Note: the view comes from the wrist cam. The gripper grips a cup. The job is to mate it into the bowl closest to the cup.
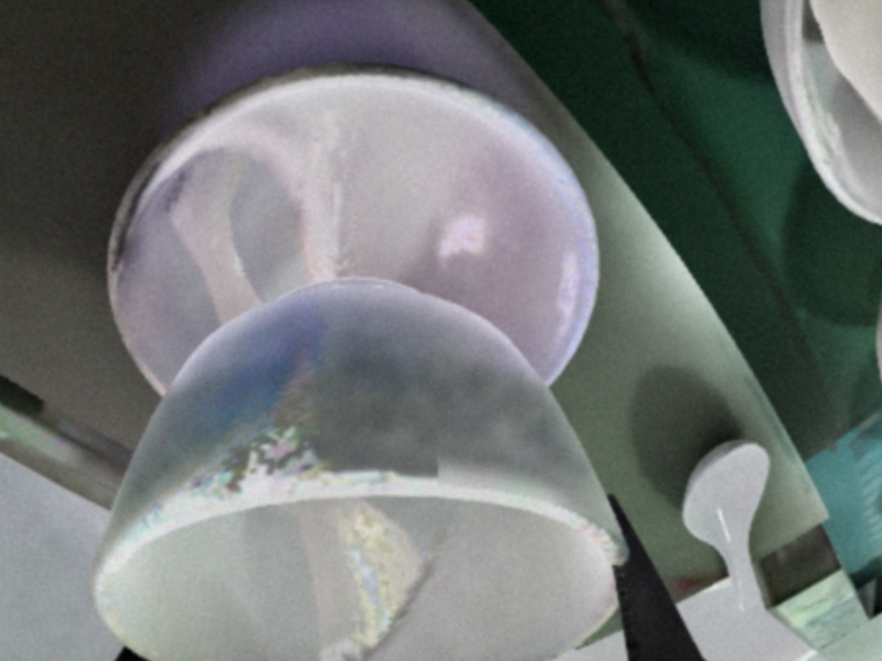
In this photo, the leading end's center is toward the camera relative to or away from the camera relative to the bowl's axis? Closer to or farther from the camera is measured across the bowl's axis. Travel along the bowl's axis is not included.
away
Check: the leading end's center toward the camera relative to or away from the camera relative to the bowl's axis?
away
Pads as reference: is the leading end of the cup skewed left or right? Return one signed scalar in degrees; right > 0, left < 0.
-4.4
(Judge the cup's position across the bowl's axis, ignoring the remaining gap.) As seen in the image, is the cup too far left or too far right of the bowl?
Too far left
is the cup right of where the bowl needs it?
no
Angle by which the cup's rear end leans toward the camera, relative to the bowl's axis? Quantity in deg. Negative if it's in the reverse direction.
-1.3
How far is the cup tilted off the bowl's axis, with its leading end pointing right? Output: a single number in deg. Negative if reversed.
-0.3
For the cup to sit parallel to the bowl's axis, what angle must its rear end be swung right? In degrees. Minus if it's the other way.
-0.3
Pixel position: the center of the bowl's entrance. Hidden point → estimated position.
(355,313)
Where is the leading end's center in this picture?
(352,369)
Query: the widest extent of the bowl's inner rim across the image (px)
469 px
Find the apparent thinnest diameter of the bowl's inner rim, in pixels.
380 px
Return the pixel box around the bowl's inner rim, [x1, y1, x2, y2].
[119, 82, 586, 463]
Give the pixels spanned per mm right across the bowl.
5.7
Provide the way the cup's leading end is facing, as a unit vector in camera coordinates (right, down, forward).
[-0.02, -0.67, 0.74]
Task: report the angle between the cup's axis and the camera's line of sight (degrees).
44.4°
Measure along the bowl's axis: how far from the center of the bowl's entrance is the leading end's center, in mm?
4.3 mm
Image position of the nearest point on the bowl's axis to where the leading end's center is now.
(356,329)
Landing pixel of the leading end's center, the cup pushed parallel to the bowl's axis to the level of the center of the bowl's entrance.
(351,353)
